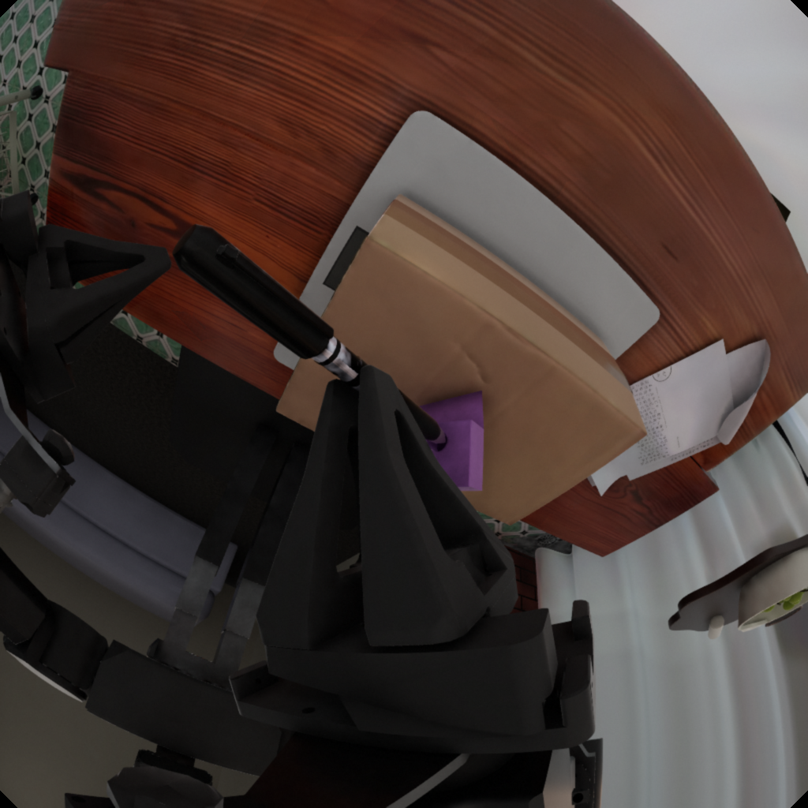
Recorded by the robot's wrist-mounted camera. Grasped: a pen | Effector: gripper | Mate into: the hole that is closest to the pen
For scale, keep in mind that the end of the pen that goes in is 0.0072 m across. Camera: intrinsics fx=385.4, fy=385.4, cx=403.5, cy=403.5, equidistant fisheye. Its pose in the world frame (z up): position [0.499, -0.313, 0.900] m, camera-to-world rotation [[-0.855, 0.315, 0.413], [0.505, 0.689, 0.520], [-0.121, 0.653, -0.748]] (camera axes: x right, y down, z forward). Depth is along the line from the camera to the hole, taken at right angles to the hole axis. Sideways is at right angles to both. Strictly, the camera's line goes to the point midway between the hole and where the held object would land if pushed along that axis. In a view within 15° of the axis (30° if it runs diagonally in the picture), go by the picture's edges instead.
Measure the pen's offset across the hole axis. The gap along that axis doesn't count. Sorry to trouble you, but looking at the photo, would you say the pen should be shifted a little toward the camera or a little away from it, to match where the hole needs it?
away
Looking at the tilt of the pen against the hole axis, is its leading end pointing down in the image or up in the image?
Down
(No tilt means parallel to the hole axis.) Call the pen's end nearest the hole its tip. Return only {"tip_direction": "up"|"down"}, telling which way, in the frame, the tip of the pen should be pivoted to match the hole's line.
{"tip_direction": "up"}
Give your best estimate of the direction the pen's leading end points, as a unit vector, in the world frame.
[0.04, 0.92, -0.40]
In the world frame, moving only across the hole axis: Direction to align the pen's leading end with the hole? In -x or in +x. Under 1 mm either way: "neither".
+x
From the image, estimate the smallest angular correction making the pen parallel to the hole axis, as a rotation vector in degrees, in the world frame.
[-4, 1, 2]
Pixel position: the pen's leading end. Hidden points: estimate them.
[445, 442]
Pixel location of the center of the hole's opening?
[436, 440]
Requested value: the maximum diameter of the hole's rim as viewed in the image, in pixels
22 px
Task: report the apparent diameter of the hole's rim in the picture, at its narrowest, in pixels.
19 px
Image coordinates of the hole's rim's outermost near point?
[445, 445]
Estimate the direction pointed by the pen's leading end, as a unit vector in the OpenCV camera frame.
[0.48, 0.38, 0.79]
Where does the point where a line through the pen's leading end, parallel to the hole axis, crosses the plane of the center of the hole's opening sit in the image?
[445, 442]
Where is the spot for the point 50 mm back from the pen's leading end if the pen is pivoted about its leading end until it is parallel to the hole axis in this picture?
[389, 411]
